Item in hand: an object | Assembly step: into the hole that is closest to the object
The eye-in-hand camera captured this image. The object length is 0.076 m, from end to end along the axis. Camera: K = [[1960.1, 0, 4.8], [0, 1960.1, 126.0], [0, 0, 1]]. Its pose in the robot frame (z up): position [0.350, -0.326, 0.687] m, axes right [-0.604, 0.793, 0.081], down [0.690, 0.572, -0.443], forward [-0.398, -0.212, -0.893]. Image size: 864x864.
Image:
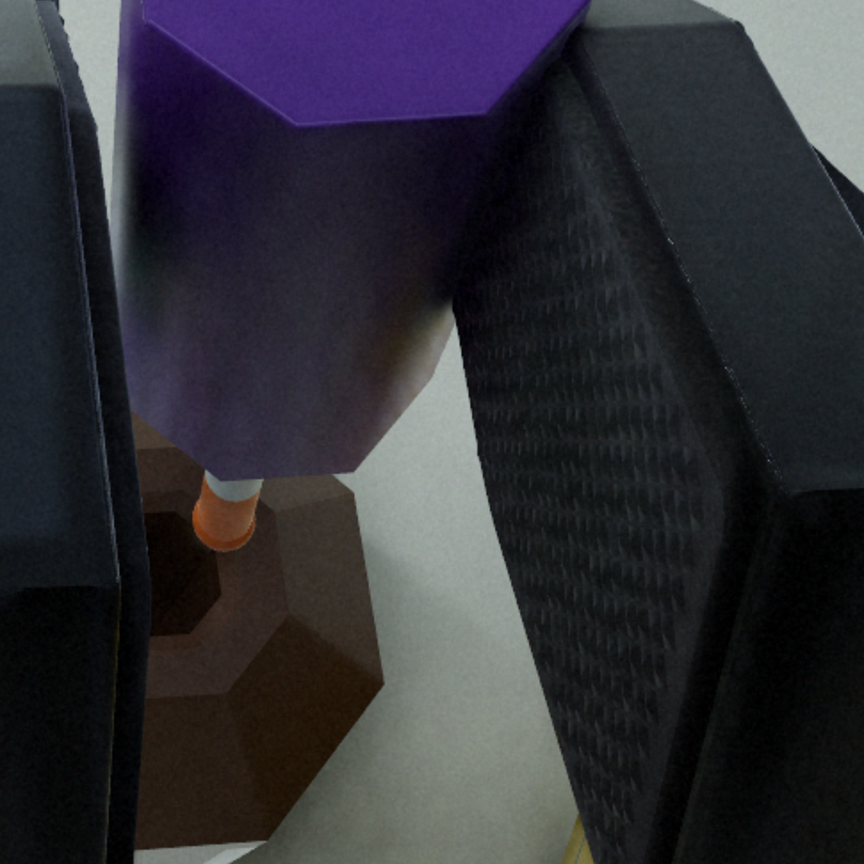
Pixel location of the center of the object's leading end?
(221, 529)
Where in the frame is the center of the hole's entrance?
(159, 569)
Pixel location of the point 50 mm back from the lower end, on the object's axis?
(290, 222)
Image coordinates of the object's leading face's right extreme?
(250, 529)
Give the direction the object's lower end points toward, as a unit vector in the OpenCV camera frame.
[0.02, 0.50, 0.87]
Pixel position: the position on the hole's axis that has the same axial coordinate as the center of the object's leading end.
(218, 476)
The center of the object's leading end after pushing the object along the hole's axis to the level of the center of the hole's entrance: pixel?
(162, 615)
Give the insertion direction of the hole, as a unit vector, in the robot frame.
[0.00, 0.00, -1.00]
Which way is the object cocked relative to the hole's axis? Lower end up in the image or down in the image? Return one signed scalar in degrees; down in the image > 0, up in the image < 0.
3.5
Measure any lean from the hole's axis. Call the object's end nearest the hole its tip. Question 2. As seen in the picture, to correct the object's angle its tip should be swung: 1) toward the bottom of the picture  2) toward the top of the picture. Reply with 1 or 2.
2
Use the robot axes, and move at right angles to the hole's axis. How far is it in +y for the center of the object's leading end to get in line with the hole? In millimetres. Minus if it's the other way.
-2
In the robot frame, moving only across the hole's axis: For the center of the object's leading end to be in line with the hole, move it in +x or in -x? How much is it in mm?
-x, 3 mm
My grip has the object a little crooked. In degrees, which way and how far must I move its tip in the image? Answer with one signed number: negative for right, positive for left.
6.0°
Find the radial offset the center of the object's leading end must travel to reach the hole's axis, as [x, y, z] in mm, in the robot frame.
[-3.2, -2.5, 0.0]
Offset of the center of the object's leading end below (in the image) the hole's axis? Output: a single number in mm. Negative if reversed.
4
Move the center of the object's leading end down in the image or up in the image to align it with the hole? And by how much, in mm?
Up, 4 mm
